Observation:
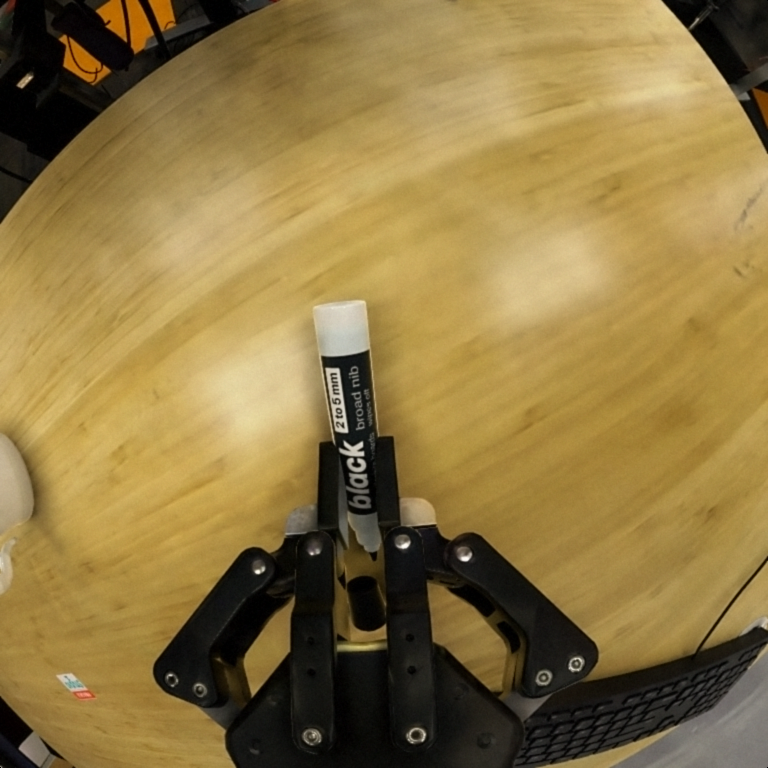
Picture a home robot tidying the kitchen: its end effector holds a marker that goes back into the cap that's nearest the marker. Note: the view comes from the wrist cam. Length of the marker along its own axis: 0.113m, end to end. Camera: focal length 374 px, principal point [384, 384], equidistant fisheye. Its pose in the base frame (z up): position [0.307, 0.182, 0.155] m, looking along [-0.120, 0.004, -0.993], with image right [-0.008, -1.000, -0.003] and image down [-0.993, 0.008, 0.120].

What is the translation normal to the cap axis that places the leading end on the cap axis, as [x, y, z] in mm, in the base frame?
[-1.3, 8.3, 0.9]
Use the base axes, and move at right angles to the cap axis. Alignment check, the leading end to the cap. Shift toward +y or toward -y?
+y
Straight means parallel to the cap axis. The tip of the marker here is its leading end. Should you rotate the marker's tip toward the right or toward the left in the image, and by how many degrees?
Toward the right, 2°
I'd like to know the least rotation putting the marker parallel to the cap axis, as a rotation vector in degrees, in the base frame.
[-2, 10, 4]
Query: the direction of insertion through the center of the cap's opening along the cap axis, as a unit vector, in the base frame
[-0.99, -0.15, 0.00]
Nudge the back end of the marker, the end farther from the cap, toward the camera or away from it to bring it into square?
Away from it
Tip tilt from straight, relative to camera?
11° away from the camera.
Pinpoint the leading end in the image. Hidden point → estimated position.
[374, 559]
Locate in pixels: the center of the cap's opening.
[361, 584]
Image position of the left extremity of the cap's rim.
[348, 587]
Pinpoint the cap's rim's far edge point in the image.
[360, 577]
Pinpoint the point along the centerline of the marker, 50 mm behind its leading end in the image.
[360, 467]
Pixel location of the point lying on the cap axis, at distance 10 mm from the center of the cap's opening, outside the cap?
[357, 568]
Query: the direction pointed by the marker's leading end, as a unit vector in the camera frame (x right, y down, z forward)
[0.09, 0.95, 0.30]
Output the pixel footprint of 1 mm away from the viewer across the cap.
1.2
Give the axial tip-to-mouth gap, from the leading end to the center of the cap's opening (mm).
13.7 mm
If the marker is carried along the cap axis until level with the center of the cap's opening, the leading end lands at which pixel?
[379, 581]
